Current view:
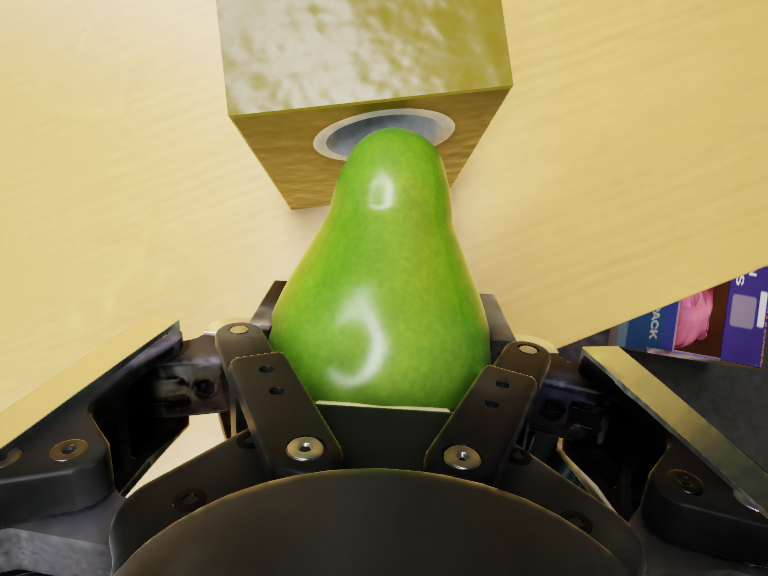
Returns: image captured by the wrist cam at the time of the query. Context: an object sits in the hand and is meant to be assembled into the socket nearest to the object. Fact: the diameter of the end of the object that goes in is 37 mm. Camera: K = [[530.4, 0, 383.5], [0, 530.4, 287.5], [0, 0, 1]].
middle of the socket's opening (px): (384, 138)
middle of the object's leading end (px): (398, 131)
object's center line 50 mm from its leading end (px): (383, 296)
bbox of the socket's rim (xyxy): [326, 114, 441, 157]
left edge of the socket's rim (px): (326, 146)
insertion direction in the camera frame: [-0.12, -0.99, 0.07]
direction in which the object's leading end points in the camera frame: [0.09, -1.00, 0.01]
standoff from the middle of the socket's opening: 4.2 mm
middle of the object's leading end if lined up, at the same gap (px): (385, 150)
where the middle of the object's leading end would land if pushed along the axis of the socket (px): (396, 118)

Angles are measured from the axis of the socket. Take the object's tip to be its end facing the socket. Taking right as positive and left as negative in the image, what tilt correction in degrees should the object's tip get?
-12°

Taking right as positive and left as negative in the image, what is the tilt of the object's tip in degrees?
12°

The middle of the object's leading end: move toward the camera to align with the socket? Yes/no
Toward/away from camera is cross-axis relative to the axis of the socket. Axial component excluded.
no

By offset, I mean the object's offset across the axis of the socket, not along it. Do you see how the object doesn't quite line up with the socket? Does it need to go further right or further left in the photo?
It needs to go further left.

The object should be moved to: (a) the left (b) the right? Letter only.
a

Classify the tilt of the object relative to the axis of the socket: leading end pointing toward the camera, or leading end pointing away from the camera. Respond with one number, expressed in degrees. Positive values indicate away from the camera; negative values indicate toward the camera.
-2
